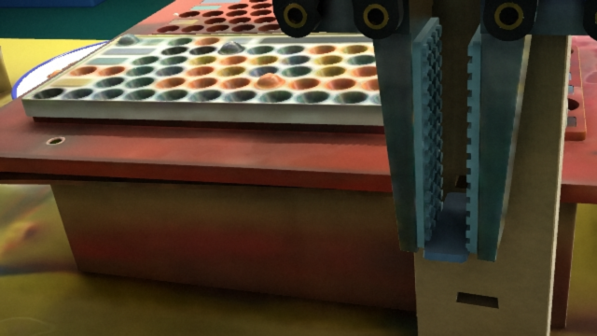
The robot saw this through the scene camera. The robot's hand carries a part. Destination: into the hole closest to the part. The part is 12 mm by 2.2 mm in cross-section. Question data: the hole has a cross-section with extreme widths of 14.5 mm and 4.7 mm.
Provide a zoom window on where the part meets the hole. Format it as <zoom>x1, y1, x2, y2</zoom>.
<zoom>410, 150, 540, 280</zoom>
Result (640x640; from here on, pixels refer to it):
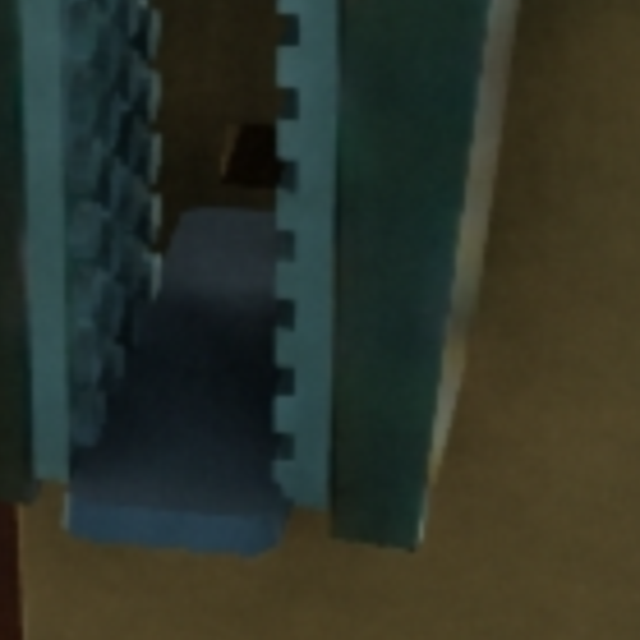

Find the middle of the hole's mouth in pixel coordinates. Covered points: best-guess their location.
[335, 163]

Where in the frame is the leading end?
[276, 223]

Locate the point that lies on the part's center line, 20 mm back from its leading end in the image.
[214, 392]

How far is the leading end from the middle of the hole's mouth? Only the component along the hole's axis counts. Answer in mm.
4.7 mm

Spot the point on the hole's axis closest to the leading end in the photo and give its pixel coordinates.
[322, 201]

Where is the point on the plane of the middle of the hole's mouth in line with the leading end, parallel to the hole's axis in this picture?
[289, 185]

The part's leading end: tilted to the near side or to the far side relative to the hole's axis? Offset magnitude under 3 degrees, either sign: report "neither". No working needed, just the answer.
neither

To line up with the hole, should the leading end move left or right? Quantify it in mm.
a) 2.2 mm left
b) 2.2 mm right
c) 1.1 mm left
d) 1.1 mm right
b

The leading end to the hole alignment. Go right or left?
Right

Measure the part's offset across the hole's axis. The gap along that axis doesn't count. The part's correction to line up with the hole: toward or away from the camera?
Toward

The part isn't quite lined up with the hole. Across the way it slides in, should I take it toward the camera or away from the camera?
toward

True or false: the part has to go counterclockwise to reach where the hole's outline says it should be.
False.

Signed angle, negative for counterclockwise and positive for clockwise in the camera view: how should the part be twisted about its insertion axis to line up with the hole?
3°

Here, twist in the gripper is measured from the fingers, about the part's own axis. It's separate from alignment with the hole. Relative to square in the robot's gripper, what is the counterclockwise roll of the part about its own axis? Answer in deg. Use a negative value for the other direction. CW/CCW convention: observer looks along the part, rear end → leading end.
3
